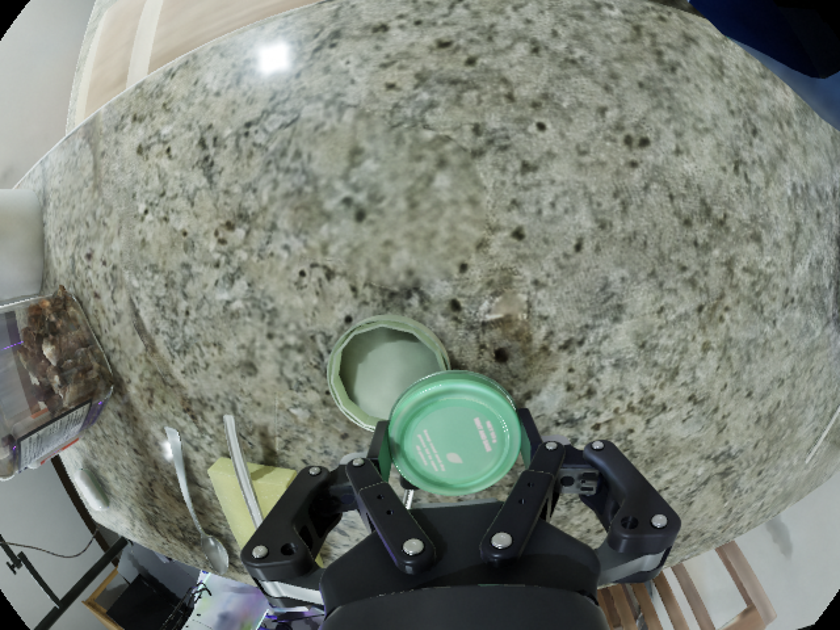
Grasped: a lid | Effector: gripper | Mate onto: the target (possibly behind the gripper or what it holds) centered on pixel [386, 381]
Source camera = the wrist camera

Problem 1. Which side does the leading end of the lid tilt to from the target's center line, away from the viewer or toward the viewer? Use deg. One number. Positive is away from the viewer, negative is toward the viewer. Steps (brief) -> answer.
If it were straight, the lid would be seen about 31° from end-on
It's seen about 30° from end-on
Its back end leans 31 - 30 = 1° toward the viewer, so its leading end points away from the viewer
Final answer: 1

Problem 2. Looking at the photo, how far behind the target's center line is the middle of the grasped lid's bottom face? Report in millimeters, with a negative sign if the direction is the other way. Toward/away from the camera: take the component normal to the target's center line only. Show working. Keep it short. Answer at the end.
Leading end at [454, 431], target at [386, 381]
Gap along the axis ≈ 3.1 mm
Pushed straight on, it lands at [454, 428]
Its miss has a component of 35.8 px away from the viewer
Scale that way ≈ 1.64 px/mm
Offset = 35.8 / 1.64 = 21.8 mm
Final answer: 21.8
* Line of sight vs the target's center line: 25°
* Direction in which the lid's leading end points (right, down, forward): [0.07, -0.18, 0.98]
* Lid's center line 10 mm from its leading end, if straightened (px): [454, 441]
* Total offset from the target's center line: 45.5 mm
